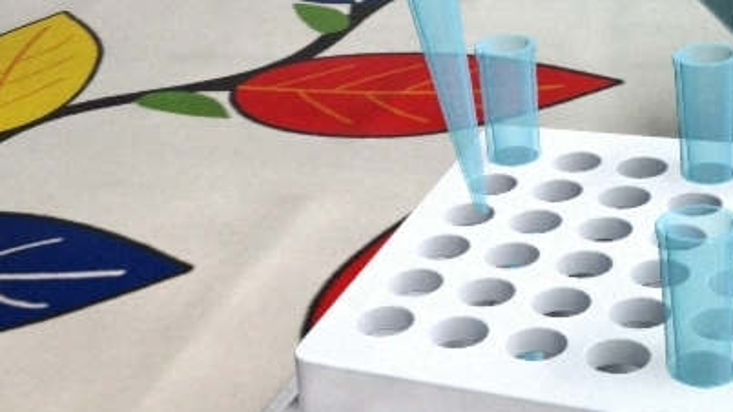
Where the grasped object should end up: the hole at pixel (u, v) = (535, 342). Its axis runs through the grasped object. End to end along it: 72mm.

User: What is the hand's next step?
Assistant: Swing the grasped object's top 7° right, pivoting on its bottom. Move the grasped object 0.52 cm right and 0.24 cm to the far side. Then push it straight in.
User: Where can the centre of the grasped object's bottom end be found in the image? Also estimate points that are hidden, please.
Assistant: (482, 210)
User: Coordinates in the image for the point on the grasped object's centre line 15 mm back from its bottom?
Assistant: (455, 98)
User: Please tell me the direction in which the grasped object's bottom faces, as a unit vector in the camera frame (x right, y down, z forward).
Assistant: [0.25, 0.91, 0.34]
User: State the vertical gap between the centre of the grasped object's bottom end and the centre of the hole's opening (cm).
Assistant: 2.03 cm
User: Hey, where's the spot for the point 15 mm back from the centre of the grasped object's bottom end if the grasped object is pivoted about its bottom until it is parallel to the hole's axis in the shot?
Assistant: (472, 95)
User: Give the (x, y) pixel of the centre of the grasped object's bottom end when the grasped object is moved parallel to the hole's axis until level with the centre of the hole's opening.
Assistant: (494, 355)
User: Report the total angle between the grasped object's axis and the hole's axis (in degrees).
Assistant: 7°
